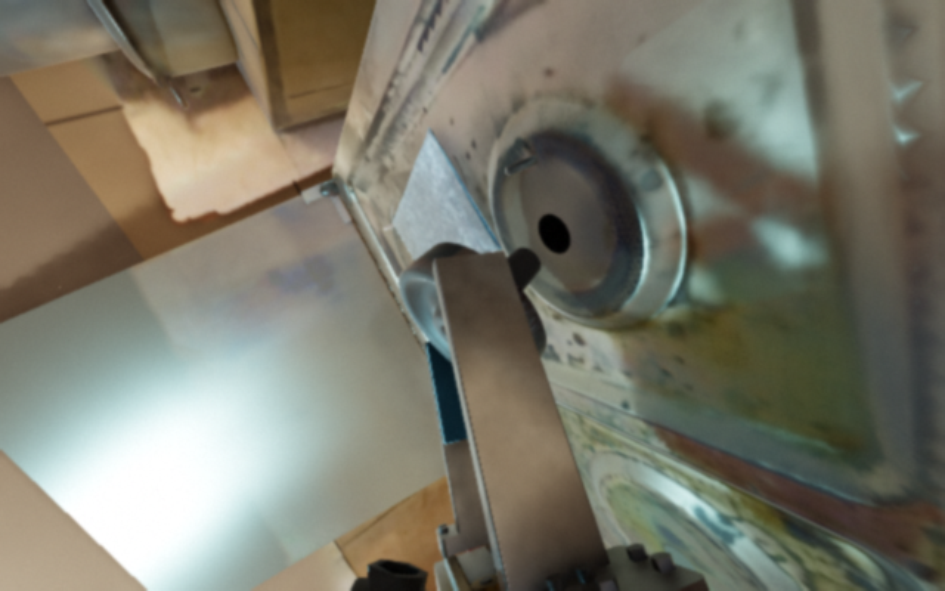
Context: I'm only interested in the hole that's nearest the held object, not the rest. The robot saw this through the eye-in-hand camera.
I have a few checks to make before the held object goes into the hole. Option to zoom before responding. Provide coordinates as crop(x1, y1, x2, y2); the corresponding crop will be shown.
crop(470, 170, 620, 320)
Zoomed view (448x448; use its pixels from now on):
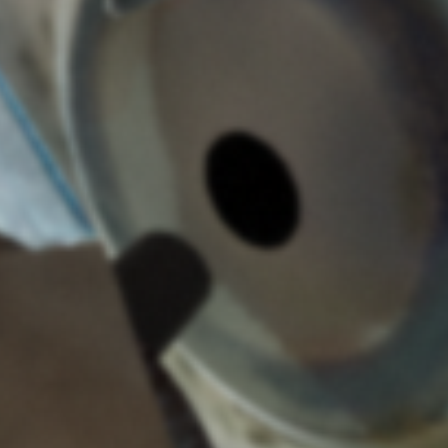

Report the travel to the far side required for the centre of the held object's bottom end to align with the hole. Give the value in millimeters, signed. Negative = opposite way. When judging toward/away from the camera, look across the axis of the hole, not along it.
2

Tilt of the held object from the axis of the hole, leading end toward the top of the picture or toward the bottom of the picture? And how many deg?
up, 11.3°

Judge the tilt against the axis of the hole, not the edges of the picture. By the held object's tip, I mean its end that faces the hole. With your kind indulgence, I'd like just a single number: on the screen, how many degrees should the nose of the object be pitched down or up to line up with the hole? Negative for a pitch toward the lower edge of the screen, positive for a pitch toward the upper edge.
-11.3°

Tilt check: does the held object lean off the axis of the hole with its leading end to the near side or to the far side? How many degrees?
far side, 4.6°
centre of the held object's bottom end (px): [175, 266]
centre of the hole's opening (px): [250, 191]
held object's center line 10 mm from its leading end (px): [138, 304]
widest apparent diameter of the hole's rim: 127 px
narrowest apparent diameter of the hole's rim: 84 px
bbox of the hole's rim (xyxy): [204, 131, 300, 248]
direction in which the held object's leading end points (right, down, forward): [0.64, -0.62, 0.45]
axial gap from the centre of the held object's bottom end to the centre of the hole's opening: 22 mm
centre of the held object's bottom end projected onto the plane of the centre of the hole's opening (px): [271, 208]
